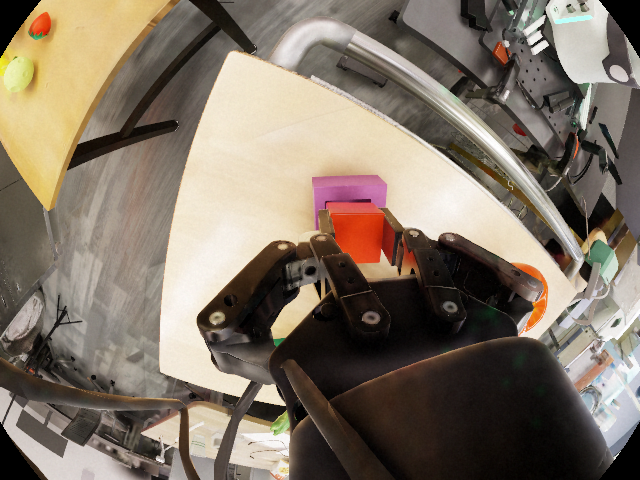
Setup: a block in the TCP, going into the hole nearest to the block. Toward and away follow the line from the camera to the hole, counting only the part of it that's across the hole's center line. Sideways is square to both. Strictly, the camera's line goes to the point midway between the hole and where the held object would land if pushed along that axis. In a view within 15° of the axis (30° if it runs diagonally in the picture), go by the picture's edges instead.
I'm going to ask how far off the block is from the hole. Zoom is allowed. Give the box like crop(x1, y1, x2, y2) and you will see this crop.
crop(290, 180, 400, 290)
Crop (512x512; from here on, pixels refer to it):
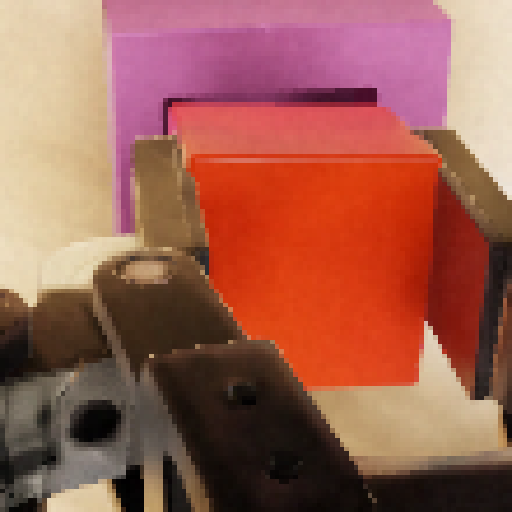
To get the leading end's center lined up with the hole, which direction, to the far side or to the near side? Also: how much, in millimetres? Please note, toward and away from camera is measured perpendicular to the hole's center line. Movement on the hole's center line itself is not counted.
2.4 mm to the far side
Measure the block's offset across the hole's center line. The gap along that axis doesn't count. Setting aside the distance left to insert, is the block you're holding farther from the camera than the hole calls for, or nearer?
Nearer
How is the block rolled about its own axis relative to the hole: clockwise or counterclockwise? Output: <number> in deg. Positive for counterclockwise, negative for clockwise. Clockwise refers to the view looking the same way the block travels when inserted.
-3
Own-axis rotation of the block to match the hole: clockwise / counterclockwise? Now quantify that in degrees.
3° counterclockwise
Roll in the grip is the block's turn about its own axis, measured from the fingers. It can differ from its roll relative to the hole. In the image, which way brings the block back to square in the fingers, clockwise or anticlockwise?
anticlockwise
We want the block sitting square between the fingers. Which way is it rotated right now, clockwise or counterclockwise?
Right now it's rotated clockwise, by 2°.
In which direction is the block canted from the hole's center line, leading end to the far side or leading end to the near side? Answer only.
Far side
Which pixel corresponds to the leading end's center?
(275, 211)
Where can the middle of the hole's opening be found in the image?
(269, 191)
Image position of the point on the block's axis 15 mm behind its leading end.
(294, 246)
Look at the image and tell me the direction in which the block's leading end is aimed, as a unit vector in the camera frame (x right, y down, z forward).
[-0.07, -0.38, 0.92]
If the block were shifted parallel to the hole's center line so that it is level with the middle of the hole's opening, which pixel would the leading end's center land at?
(262, 179)
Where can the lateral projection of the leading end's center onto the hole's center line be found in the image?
(282, 223)
